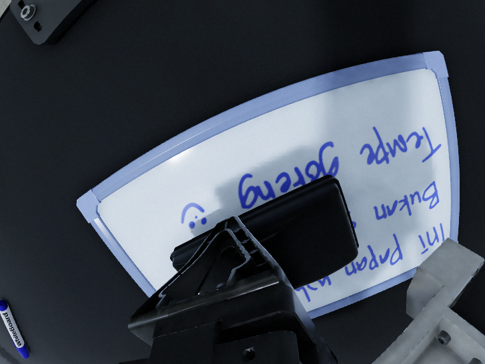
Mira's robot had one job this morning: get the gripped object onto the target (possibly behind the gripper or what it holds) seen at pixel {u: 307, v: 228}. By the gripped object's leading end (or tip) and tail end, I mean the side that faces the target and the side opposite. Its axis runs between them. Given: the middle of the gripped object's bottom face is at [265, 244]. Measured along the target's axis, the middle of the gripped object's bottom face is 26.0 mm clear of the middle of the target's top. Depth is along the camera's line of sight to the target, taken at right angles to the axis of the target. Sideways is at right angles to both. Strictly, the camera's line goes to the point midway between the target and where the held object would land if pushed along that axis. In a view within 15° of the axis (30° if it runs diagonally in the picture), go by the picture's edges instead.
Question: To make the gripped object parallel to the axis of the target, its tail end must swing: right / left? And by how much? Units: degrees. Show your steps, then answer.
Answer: Leading end at [265, 244]
10 mm back along its center line: [266, 254]
If it were straight, that would be at [267, 253]
The difference has a component of 0.6 px left
At about 1.66 px/mm, that's 0.6 / 1.66 = 0.4 mm
Its tail end leans asin(0.4 / 10) = 2° that way, so its leading end points right
Answer: right, 2°

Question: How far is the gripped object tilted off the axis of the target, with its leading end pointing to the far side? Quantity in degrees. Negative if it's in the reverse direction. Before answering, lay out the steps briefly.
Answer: Leading end at [265, 244]
10 mm back along its center line: [266, 254]
If it were straight, that would be at [267, 253]
The difference has a component of 1.4 px to the far side
At about 1.39 px/mm, that's 1.4 / 1.39 = 1.0 mm
Its tail end leans asin(1.0 / 10) = 6° that way, so its leading end points to the near side
Answer: -6

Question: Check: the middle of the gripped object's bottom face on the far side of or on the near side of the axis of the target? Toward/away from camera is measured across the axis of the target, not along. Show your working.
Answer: Leading end at [265, 244], target at [307, 228]
Gap along the axis ≈ 26.0 mm
Pushed straight on, it lands at [262, 225]
Its miss has a component of 17.7 px to the near side
Scale that way ≈ 1.19 px/mm
Offset = 17.7 / 1.19 = 14.9 mm
Answer: near side

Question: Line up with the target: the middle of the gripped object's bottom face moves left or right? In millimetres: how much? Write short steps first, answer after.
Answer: Leading end at [265, 244], target at [307, 228]
Gap along the axis ≈ 26.0 mm
Pushed straight on, it lands at [262, 225]
Its miss has a component of 42.0 px left
Scale that way ≈ 1.37 px/mm
Offset = 42.0 / 1.37 = 30.7 mm
Answer: right, 30.7 mm

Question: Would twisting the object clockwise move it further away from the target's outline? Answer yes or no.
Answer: No

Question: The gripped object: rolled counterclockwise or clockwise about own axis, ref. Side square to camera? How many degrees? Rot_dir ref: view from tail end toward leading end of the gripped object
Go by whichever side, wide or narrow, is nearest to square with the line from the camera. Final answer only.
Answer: counterclockwise, 19°

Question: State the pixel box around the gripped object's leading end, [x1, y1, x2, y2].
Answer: [171, 172, 354, 297]

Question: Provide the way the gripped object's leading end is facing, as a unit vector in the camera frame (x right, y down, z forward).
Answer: [-0.04, -0.62, 0.78]

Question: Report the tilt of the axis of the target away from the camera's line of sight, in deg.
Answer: 32°

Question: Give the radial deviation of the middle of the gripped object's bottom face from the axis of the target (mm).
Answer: 34.1 mm
